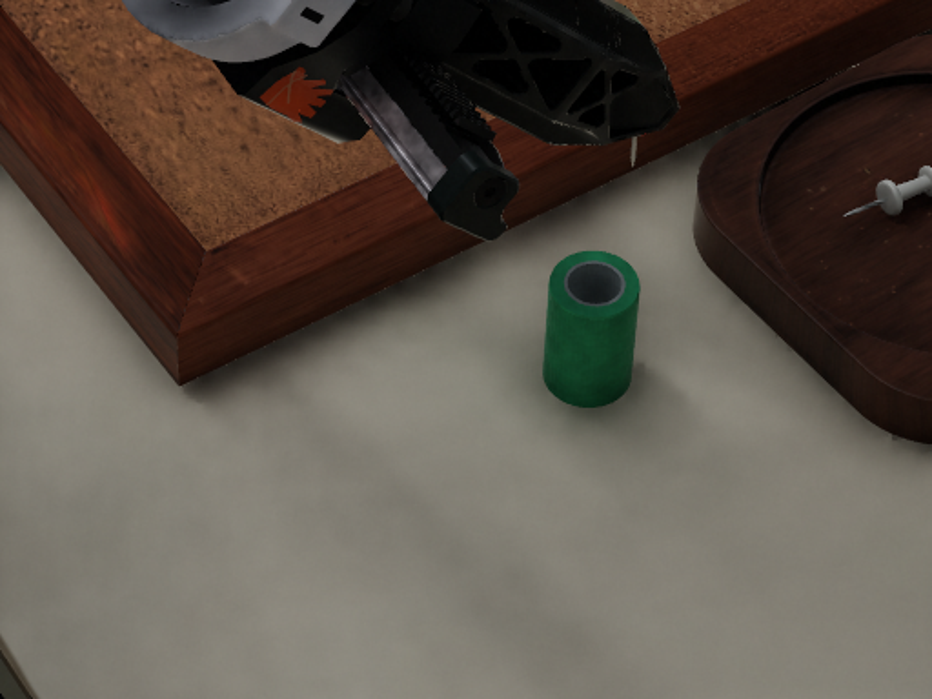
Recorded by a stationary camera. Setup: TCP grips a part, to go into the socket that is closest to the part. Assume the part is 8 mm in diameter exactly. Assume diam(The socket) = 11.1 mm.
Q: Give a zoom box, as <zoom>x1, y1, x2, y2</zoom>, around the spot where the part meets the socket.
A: <zoom>480, 80, 760, 360</zoom>
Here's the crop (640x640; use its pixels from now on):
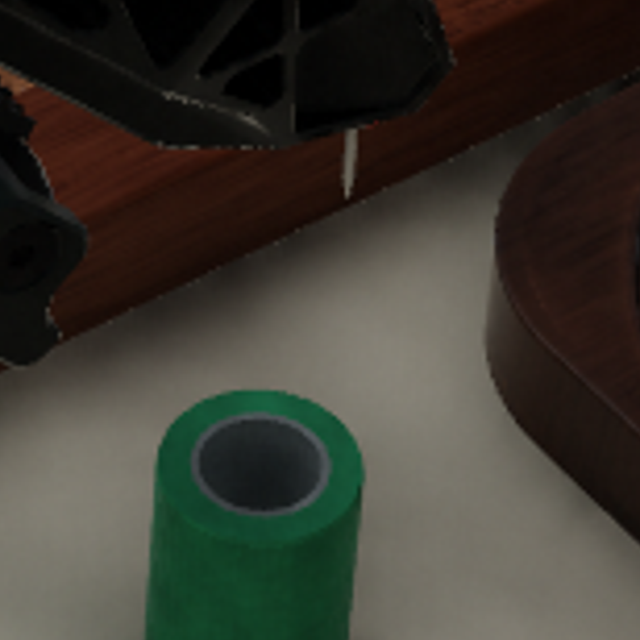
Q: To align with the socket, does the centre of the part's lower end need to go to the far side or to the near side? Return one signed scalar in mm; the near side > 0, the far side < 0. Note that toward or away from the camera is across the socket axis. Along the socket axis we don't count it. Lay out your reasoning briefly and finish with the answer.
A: Leading end at (347, 197), socket at (260, 464)
Gap along the axis ≈ 29.2 mm
Pushed straight in, it lands at (326, 423)
Its miss has a component of 46.3 px to the far side
Scale that way ≈ 8.23 px/mm
Offset = 46.3 / 8.23 = 5.6 mm
So: 5.6
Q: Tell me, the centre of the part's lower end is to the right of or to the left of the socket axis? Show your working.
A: Leading end at (347, 197), socket at (260, 464)
Gap along the axis ≈ 29.2 mm
Pushed straight in, it lands at (326, 423)
Its miss has a component of 61.9 px right
Scale that way ≈ 11.17 px/mm
Offset = 61.9 / 11.17 = 5.5 mm
So: Right
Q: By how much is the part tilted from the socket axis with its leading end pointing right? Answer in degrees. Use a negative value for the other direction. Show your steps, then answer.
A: Leading end at (347, 197)
10 mm back along its center line: (352, 110)
If it were straight, that would be at (354, 116)
The difference has a component of 2.4 px left
At about 11.61 px/mm, that's 2.4 / 11.61 = 0.2 mm
Its top leans asin(0.2 / 10) = 1° that way, so its leading end points right
So: 1
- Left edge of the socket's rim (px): (198, 459)
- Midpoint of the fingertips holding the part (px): (397, 44)
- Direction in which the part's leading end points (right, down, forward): [-0.02, 0.71, 0.70]
